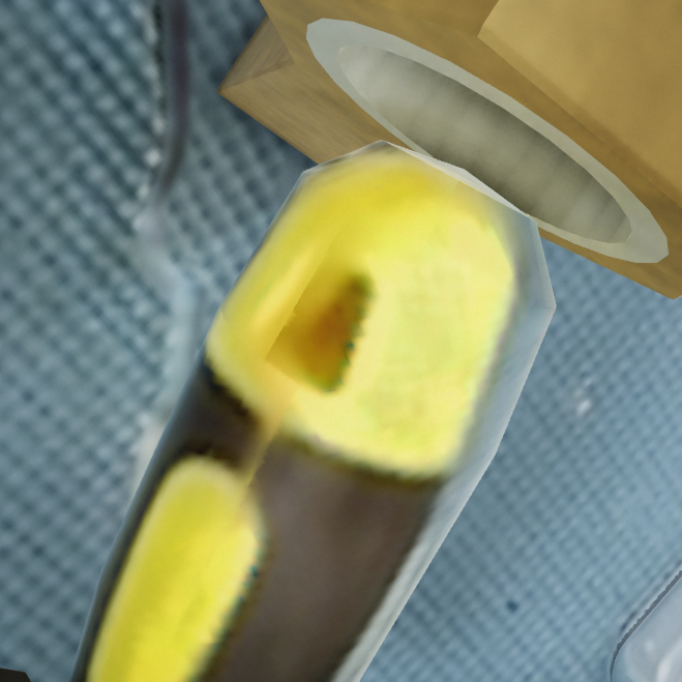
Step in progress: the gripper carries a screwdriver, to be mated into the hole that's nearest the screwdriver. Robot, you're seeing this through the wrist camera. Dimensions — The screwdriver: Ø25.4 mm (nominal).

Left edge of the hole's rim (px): [333, 54]
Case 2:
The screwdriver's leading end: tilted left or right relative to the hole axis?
Left
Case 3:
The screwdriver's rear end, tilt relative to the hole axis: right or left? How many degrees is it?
Right, 5.6°
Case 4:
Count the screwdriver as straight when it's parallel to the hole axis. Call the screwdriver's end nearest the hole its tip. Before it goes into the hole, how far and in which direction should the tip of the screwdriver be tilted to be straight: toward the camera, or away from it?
11.2° away from the camera
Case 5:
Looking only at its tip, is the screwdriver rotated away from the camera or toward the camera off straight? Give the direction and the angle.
Toward the camera, 11.2°
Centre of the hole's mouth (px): [480, 149]
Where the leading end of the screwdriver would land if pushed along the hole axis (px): [478, 147]
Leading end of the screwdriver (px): [463, 169]
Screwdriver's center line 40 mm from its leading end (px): [242, 596]
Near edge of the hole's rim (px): [506, 109]
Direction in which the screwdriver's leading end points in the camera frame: [0.45, -0.88, -0.15]
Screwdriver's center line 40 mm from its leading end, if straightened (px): [178, 610]
